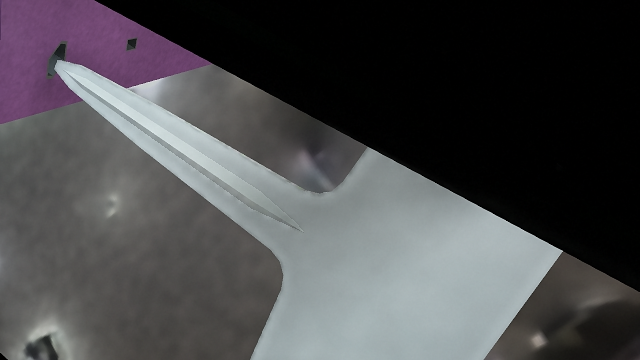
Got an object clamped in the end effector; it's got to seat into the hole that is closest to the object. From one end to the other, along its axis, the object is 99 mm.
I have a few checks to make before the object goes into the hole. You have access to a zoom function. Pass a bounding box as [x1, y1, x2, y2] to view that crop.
[0, 0, 190, 190]
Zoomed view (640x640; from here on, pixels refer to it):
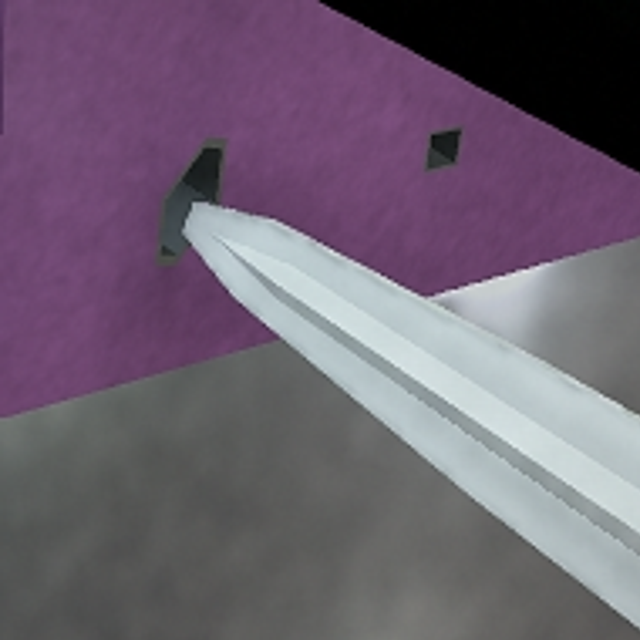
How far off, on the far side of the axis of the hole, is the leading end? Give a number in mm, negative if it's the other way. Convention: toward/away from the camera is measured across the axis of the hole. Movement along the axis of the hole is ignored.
-5
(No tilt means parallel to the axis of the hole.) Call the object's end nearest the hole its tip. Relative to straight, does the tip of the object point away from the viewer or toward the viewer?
toward
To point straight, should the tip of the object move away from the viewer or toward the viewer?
away
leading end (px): [194, 217]
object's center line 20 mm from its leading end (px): [443, 386]
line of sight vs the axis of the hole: 48°
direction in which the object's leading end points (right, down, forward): [-0.82, -0.53, 0.21]
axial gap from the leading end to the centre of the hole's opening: 5 mm
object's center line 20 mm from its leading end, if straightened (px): [429, 382]
